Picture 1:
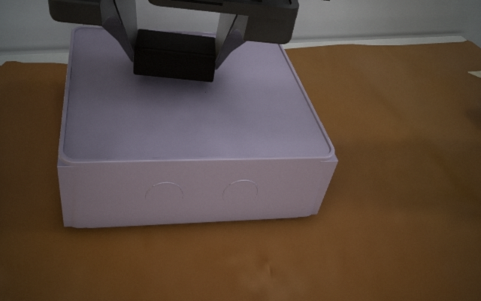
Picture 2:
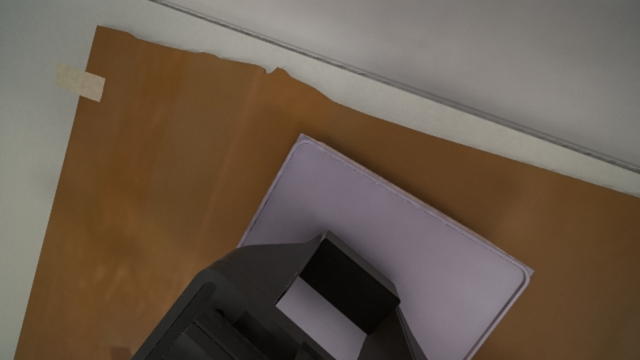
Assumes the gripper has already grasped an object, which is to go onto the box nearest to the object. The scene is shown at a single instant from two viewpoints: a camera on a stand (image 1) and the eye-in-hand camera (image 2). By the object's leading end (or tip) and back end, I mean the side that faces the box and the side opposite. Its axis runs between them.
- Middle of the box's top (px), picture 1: (192,85)
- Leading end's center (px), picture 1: (174,69)
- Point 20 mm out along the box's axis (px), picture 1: (195,58)
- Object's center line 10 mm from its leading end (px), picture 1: (175,55)
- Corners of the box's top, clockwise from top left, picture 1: (74,27), (275,37), (334,156), (61,161)
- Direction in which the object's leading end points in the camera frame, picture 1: [-0.15, 0.76, 0.63]
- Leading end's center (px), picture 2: (347,272)
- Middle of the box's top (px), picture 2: (350,297)
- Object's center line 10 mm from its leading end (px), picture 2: (347,279)
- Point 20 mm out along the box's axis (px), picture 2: (349,317)
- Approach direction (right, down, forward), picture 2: [0.13, -0.08, 0.99]
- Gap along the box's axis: 3.2 mm
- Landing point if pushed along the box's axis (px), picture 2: (347,269)
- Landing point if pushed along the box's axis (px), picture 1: (174,73)
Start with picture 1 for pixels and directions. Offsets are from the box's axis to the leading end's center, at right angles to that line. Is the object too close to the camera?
No.
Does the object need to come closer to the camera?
Yes.
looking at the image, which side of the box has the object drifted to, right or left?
left
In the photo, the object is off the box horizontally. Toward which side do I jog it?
The right side
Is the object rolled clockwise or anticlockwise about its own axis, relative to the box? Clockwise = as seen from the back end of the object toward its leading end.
Clockwise
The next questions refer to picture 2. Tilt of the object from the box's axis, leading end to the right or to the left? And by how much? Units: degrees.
0°
